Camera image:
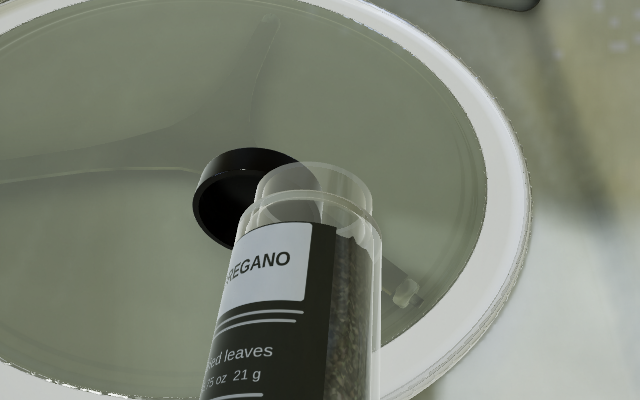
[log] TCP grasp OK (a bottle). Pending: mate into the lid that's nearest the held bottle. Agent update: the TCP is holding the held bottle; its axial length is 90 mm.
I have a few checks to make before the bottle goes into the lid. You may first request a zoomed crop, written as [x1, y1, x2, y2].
[130, 20, 510, 400]
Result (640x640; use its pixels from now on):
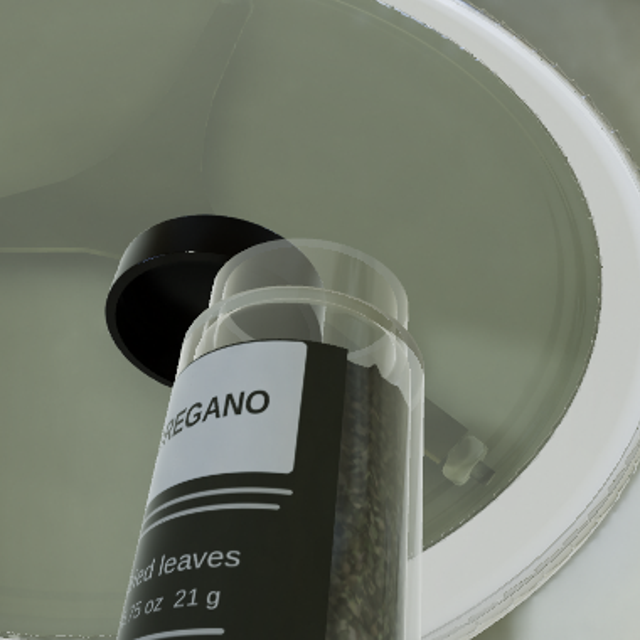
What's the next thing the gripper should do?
Swing the bottle's back end 5.3° nearer to the camera, pivoting on its leading end. Shift the bottle 18 mm to the left and 16 mm further from the camera. Then push it straight in.
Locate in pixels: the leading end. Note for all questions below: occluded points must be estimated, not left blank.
(309,305)
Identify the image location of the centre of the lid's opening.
(212,333)
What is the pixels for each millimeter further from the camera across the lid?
3.2
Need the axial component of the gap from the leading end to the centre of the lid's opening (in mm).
3 mm
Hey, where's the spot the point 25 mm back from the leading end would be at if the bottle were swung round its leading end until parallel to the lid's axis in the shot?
(294,409)
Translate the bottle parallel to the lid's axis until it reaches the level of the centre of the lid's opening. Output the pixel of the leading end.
(311,296)
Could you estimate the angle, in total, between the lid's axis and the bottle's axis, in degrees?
5.6°
